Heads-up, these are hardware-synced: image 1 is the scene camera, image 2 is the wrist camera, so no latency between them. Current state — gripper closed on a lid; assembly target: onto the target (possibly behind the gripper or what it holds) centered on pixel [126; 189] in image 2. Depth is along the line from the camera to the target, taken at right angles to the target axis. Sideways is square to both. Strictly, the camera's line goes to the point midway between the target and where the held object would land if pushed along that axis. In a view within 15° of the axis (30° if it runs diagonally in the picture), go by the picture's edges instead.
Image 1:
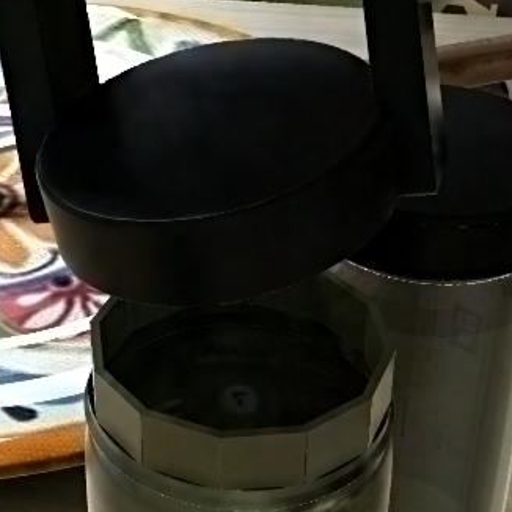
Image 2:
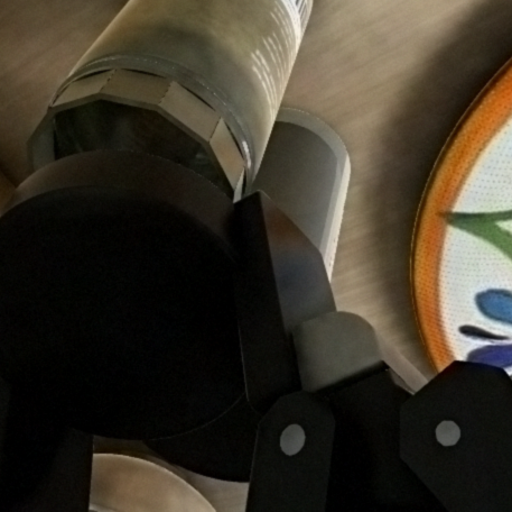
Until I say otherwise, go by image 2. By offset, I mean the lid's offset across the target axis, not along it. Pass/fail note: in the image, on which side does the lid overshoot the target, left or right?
Right
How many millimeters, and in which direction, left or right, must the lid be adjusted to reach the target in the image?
7.9 mm, left
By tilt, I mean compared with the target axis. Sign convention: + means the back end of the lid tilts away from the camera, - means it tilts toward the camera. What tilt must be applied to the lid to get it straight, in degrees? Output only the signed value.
+12
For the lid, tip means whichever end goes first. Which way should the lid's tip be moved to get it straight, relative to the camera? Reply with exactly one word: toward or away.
toward
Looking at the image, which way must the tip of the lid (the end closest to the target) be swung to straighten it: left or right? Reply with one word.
right
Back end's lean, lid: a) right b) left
a
